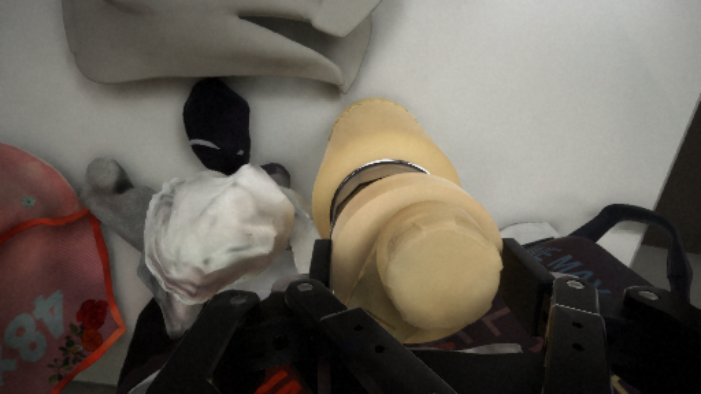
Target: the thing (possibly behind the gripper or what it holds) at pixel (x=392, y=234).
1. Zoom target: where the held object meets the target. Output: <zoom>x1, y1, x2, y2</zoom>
<zoom>270, 70, 530, 330</zoom>
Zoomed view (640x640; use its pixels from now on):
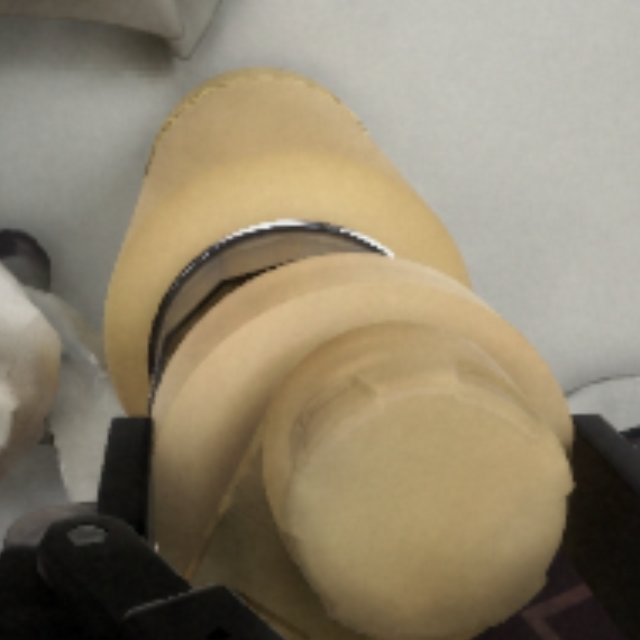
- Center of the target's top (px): (301, 405)
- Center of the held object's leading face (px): (341, 440)
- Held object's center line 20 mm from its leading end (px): (364, 492)
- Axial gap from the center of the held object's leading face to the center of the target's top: 26.2 mm
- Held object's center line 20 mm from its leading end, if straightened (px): (355, 496)
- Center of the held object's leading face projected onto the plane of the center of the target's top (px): (326, 382)
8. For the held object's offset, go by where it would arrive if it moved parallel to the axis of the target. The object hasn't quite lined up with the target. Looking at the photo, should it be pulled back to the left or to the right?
It should be pulled back to the left.
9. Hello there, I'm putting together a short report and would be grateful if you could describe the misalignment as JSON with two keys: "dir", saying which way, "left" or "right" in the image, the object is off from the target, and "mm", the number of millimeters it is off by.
{"dir": "right", "mm": 6.0}
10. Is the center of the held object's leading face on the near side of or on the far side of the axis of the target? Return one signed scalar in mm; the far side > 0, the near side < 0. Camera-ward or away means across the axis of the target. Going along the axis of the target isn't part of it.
-4.0
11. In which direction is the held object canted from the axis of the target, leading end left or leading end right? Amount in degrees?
4 degrees left
